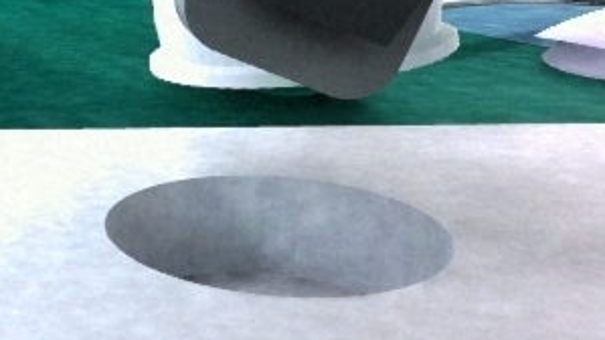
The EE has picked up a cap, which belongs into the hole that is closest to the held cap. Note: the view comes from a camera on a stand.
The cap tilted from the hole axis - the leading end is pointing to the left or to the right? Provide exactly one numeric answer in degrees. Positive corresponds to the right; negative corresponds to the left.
6
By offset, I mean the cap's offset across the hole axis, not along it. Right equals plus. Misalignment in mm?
2.5 mm
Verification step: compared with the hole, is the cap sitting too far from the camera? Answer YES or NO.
YES
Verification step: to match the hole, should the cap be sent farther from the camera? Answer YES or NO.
NO
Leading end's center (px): (296, 54)
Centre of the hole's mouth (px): (269, 226)
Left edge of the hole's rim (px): (106, 214)
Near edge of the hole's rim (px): (266, 295)
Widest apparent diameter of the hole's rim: 350 px
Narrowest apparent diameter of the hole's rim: 120 px
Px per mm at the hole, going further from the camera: 3.3
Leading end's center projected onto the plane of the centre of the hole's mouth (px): (293, 182)
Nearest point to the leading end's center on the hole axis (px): (271, 81)
